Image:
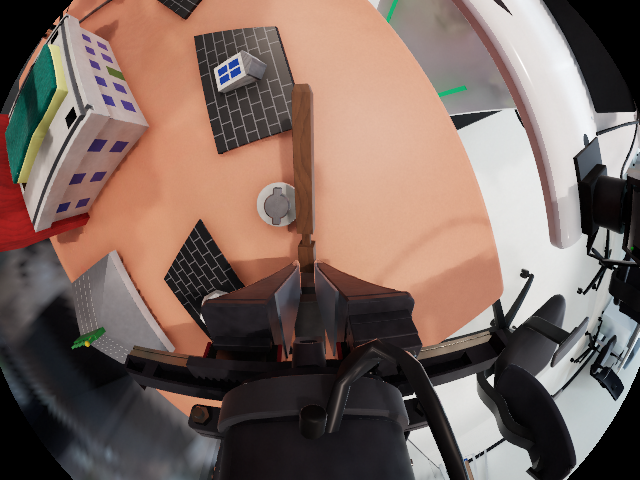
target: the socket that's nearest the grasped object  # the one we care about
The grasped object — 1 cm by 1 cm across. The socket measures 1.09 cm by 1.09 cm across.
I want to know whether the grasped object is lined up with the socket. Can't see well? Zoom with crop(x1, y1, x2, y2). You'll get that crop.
crop(250, 210, 350, 310)
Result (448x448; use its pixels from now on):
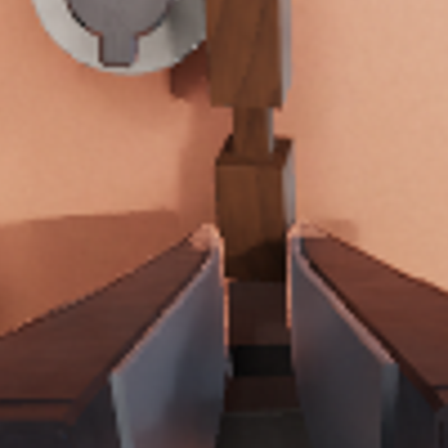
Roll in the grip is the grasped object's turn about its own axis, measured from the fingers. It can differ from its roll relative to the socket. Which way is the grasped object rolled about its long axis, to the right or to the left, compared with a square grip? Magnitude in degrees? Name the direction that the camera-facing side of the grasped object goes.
Unclear from this view: somewhere between 15.0 degrees left and 17.0 degrees right. A closer look or another angle would help.
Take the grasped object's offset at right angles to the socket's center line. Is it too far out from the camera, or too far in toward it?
Too far out from the camera, 3.4 mm.
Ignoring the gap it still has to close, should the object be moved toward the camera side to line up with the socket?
Yes
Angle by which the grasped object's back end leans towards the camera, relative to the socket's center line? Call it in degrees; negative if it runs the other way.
+12.6
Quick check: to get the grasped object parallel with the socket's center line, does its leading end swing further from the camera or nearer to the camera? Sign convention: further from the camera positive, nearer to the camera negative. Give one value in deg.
-12.6
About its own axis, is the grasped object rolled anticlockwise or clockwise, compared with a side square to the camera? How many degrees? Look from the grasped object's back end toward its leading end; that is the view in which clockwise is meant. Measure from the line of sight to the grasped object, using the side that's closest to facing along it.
Can't tell exactly from this view: probably between 23.0 degrees clockwise and 9.0 degrees anticlockwise. I'd look again from closer, or from another side.
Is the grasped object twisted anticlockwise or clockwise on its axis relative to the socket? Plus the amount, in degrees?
Can't tell exactly from this view: somewhere between 31.0 degrees clockwise and 1.0 degrees anticlockwise. I'd look again from closer, or from another side.
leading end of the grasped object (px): (259, 263)
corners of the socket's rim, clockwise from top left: (230, 345), (298, 342), (300, 375), (228, 378)
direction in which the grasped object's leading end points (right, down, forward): [0.01, 0.88, 0.47]
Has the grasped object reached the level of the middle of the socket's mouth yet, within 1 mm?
no
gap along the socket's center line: 14.8 mm
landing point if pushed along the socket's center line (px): (264, 350)
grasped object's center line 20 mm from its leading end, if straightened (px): (252, 136)
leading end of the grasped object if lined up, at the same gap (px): (259, 272)
